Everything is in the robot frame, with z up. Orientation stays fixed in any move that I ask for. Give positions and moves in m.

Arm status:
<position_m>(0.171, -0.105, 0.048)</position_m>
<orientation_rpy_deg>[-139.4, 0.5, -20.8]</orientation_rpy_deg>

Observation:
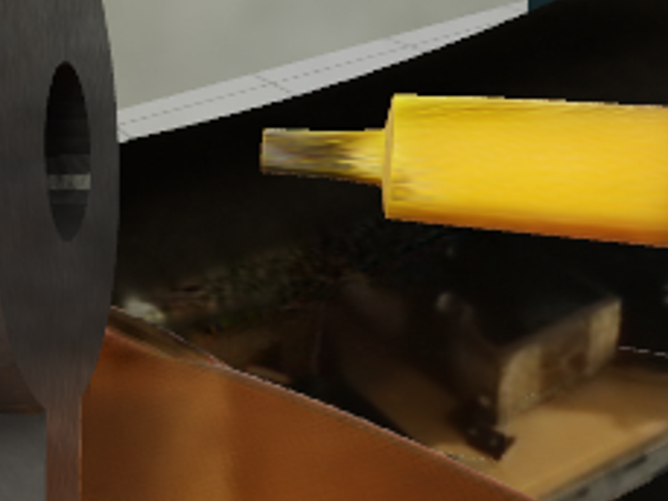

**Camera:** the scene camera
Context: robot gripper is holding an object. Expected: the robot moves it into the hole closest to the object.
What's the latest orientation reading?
[-139.4, 0.5, -20.8]

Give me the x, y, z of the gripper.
(0.171, -0.105, 0.048)
